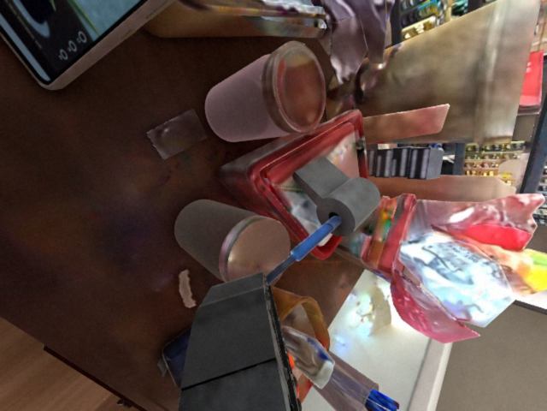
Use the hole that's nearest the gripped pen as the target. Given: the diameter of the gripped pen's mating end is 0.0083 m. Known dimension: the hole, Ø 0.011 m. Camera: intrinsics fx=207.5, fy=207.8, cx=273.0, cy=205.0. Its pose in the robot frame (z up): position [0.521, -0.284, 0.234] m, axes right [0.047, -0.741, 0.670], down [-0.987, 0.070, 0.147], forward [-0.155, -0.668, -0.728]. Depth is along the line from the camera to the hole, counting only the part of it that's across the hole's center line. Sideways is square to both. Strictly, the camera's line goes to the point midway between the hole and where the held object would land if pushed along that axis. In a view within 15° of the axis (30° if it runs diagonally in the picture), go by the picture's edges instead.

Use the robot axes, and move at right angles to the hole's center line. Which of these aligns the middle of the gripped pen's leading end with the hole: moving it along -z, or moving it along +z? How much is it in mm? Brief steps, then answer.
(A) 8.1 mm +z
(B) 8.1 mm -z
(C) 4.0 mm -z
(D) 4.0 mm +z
Move down in the image ≈ -2.6 mm, along [-0.65, -0.27, 0.71]
Move farther from the camera ≈ 3.1 mm, along [-0.66, -0.27, -0.70]
z: -2.6 × 0.71 + 3.1 × -0.7 = -4.0 mm
So: C
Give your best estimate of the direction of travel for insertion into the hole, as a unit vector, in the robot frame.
[0.38, -0.93, 0.00]
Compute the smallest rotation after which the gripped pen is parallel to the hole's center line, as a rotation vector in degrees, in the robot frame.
[1, 0, 0]
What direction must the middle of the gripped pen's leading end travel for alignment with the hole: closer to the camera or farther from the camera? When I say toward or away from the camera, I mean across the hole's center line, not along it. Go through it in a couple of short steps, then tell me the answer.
Leading end at [338, 218], hole at [334, 217]
Gap along the axis ≈ 0.4 mm
Pushed straight in, it lands at [338, 218]
Its miss has a component of 2.8 px closer to the camera
Scale that way ≈ 0.88 px/mm
Offset = 2.8 / 0.88 = 3.2 mm
So: Farther
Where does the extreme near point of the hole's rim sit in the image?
[337, 214]
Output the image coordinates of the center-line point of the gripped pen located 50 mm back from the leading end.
[298, 253]
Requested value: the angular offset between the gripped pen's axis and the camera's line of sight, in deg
45 degrees
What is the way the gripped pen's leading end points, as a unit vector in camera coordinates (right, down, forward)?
[0.72, -0.44, 0.54]
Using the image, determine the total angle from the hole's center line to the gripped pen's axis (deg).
1 degree
